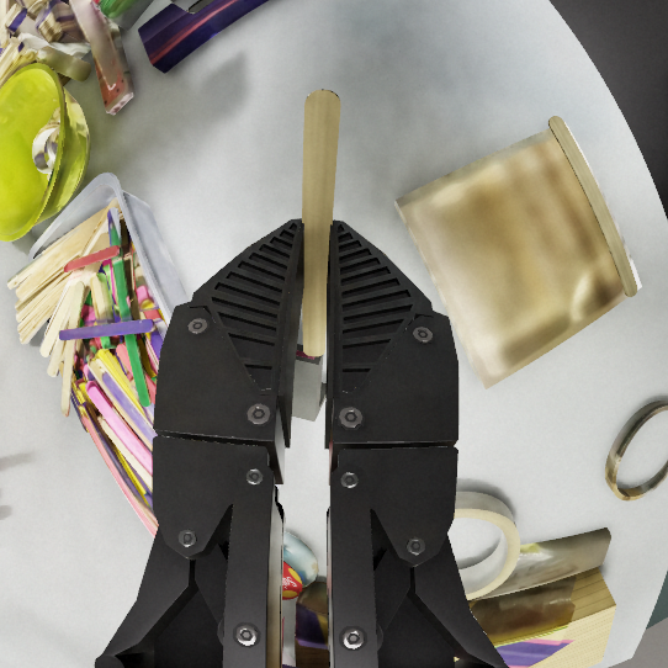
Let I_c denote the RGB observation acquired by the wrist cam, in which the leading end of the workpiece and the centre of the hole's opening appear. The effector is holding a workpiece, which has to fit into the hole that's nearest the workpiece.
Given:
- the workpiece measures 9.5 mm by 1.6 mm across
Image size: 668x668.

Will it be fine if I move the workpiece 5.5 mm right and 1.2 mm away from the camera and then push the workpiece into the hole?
Not yet. That move goes the wrong way. Swing the workpiece's back end 4.2° away from the camera, pivoting on its leading end. Turn it 12.3° clockwise, as seen from its back end. Shift the workpiece 5.5 mm left and 1.2 mm away from the camera. Then guide it straight in.
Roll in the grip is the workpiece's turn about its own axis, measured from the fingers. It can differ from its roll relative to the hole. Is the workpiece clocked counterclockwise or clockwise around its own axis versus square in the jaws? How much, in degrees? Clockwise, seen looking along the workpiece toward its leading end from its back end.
clockwise, 1.1°
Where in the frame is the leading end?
(314, 355)
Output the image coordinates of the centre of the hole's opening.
(301, 354)
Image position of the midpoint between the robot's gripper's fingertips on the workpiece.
(316, 256)
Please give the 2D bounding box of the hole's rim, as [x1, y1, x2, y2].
[289, 349, 313, 358]
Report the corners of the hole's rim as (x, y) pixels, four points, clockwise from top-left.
(291, 349), (313, 354), (312, 358), (289, 353)
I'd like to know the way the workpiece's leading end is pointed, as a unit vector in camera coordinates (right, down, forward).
[-0.09, 0.69, 0.72]
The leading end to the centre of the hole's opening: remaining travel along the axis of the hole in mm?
1.0 mm
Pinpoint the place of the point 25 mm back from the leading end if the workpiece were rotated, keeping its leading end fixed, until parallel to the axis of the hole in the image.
(316, 313)
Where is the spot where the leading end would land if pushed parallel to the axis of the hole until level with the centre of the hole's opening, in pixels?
(314, 356)
